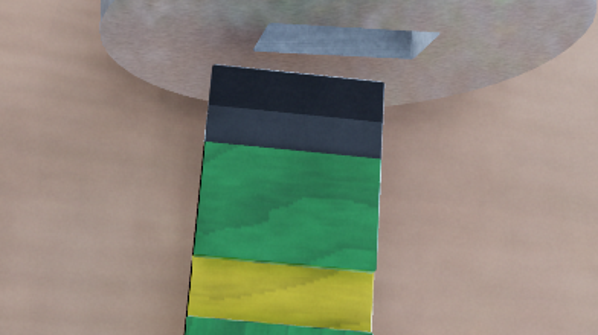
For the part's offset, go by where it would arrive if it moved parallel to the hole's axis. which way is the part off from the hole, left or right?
left
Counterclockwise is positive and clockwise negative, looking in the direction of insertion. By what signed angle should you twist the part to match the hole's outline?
-8°
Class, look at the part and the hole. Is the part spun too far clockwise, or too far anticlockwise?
anticlockwise
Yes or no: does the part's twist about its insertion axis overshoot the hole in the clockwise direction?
No
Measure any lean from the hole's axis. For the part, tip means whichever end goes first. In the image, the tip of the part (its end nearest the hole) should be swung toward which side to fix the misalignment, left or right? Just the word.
left
